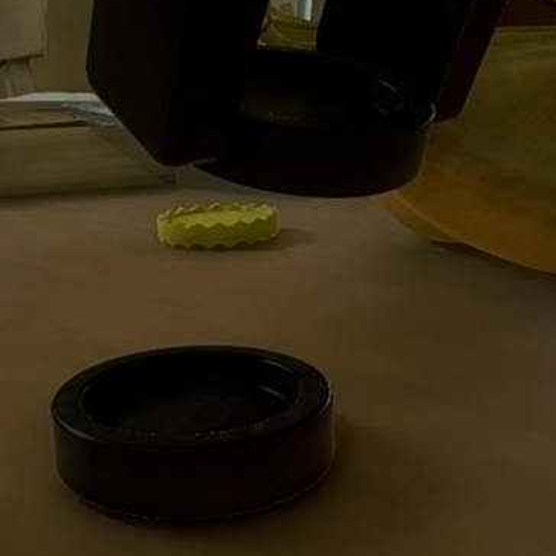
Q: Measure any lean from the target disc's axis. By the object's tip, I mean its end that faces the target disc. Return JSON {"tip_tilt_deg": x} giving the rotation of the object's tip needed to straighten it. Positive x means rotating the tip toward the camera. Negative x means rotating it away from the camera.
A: {"tip_tilt_deg": 17}
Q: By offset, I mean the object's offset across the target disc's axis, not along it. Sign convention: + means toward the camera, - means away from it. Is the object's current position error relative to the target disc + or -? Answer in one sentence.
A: The error is -.
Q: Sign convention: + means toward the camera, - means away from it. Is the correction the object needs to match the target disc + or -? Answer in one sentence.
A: The correction is +.
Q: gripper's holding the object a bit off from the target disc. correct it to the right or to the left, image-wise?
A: to the left
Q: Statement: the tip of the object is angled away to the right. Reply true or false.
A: false
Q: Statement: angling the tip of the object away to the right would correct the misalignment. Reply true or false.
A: true
